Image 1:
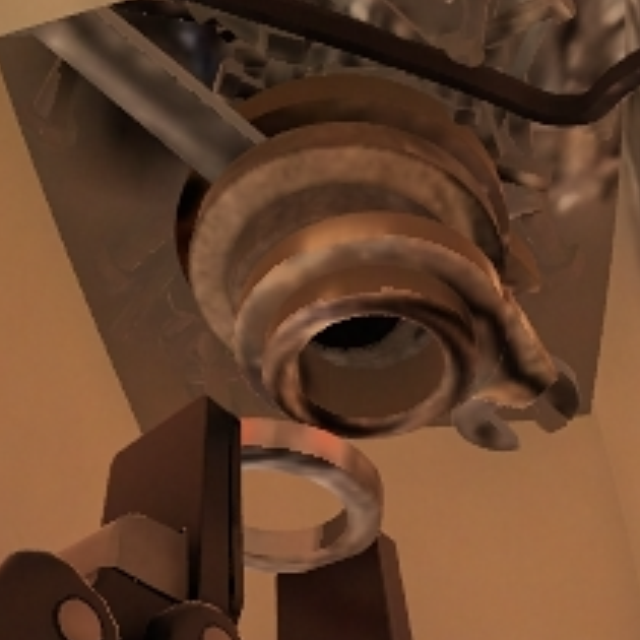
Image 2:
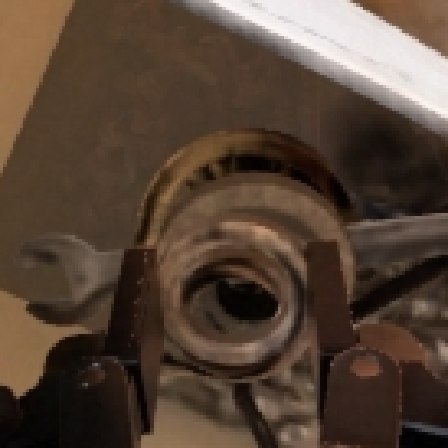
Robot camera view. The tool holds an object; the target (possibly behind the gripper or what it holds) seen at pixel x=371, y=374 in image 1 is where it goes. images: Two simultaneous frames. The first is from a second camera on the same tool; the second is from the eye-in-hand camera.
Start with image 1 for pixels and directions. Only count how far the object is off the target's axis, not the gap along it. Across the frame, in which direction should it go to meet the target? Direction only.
right
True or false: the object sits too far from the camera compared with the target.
True
